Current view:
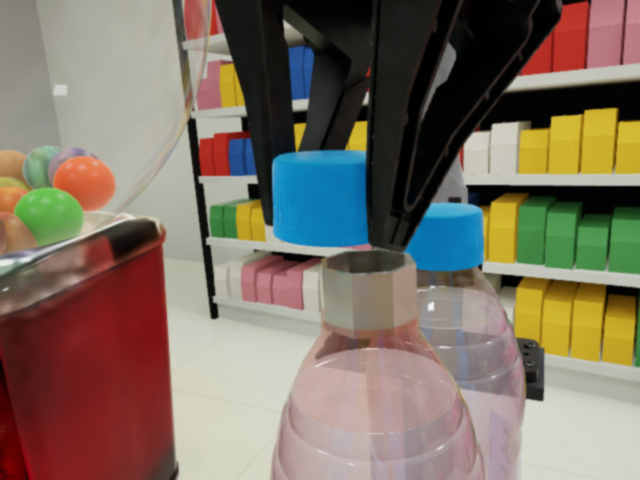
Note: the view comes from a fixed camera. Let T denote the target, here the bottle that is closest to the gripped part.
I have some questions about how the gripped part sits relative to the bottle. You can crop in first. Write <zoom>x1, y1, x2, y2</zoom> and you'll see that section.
<zoom>170, 80, 460, 370</zoom>
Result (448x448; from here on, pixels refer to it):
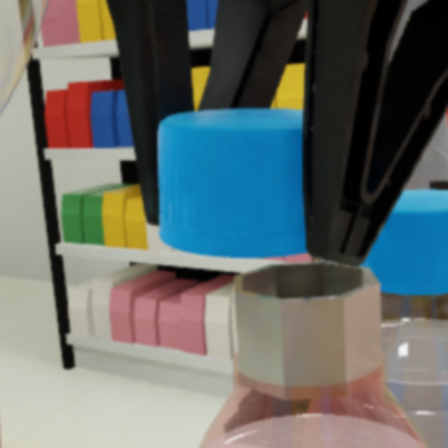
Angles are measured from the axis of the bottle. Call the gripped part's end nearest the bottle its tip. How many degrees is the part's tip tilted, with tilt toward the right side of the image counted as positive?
-3°
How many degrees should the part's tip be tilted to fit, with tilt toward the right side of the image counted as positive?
3°
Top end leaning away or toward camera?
toward
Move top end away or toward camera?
away
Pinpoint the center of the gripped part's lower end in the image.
(251, 232)
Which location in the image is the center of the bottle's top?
(304, 279)
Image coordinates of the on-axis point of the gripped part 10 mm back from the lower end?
(250, 174)
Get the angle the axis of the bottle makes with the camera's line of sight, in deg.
74°
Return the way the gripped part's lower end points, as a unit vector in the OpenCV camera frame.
[0.02, 0.96, 0.27]
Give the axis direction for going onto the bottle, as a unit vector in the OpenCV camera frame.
[0.06, 0.97, 0.22]
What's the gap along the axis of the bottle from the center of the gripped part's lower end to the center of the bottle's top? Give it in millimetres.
8.3 mm
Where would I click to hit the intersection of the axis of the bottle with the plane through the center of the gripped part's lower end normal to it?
(302, 231)
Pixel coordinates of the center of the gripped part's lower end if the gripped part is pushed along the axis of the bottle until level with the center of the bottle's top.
(254, 279)
